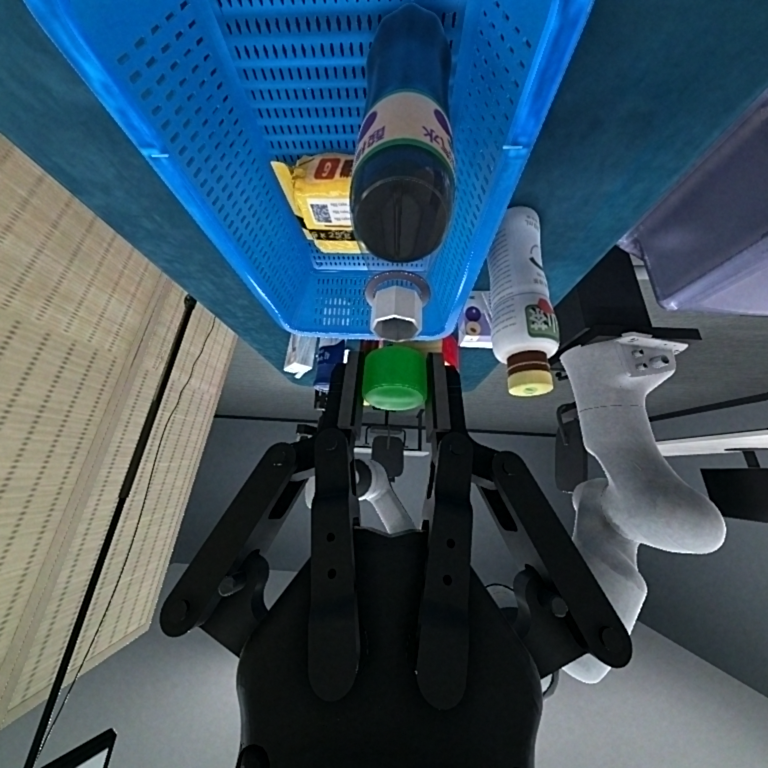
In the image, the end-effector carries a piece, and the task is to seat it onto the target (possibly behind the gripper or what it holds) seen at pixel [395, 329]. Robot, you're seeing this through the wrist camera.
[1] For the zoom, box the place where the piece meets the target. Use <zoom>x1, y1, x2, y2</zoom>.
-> <zoom>300, 280, 460, 440</zoom>
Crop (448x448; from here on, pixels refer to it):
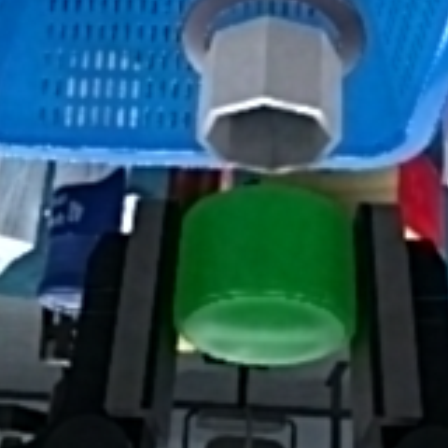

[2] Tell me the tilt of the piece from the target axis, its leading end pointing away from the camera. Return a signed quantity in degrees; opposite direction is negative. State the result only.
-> 9

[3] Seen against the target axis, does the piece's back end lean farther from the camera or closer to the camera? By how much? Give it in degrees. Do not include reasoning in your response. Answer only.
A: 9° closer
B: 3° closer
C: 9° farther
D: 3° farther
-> A

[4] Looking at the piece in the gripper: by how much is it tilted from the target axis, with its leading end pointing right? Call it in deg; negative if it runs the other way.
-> -1

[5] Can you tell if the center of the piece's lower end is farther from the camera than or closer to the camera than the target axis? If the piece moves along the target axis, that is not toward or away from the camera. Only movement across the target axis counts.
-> Farther

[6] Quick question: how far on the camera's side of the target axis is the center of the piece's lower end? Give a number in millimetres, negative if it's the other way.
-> -8
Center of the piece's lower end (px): (267, 236)
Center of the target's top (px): (267, 139)
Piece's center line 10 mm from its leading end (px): (265, 285)
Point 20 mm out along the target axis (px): (262, 245)
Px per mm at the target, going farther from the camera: 3.0
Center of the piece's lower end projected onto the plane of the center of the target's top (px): (270, 161)
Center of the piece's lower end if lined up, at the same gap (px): (263, 218)
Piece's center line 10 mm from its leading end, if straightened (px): (264, 288)
